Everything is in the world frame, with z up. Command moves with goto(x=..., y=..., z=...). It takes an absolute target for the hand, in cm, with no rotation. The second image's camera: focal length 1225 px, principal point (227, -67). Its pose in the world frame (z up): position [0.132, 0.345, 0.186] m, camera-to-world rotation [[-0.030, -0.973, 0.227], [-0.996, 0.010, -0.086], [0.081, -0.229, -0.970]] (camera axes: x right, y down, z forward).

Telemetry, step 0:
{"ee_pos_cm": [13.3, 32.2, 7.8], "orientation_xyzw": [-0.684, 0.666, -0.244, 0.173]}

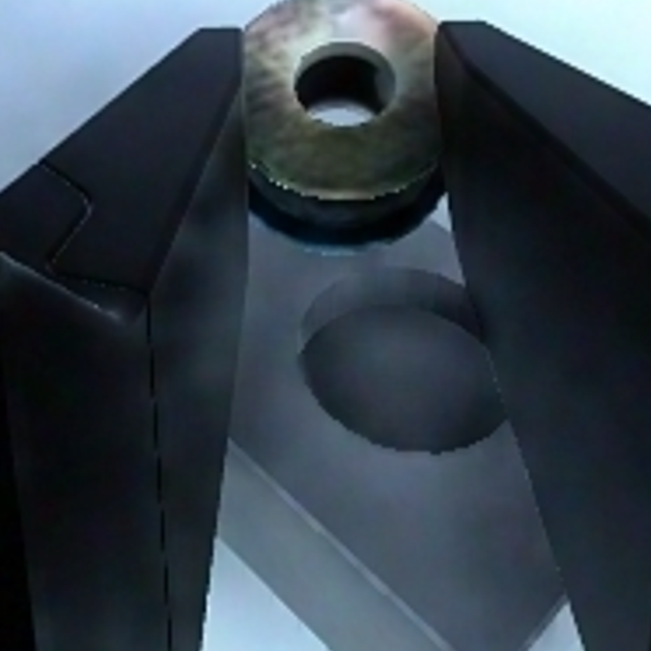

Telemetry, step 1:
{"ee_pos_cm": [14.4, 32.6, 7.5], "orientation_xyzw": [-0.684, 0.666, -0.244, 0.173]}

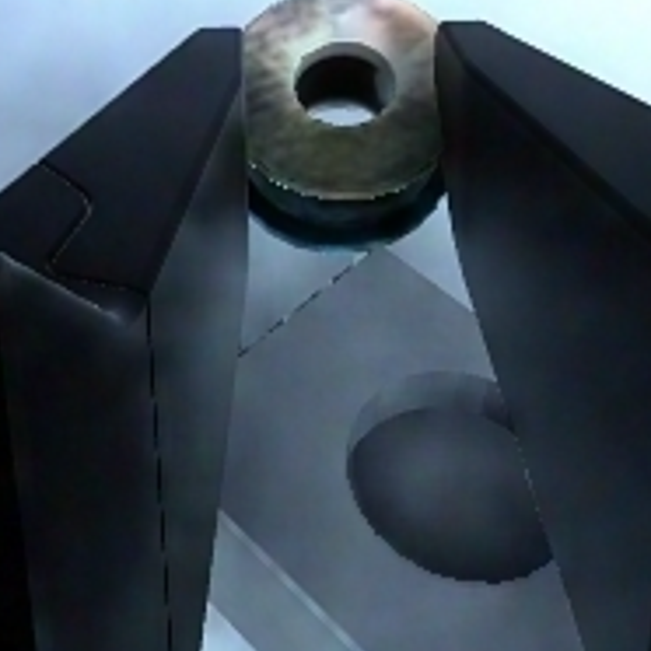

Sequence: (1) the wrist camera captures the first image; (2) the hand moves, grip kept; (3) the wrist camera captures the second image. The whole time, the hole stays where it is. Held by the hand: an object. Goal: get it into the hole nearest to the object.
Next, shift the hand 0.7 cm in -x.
goto(x=13.7, y=32.6, z=7.5)
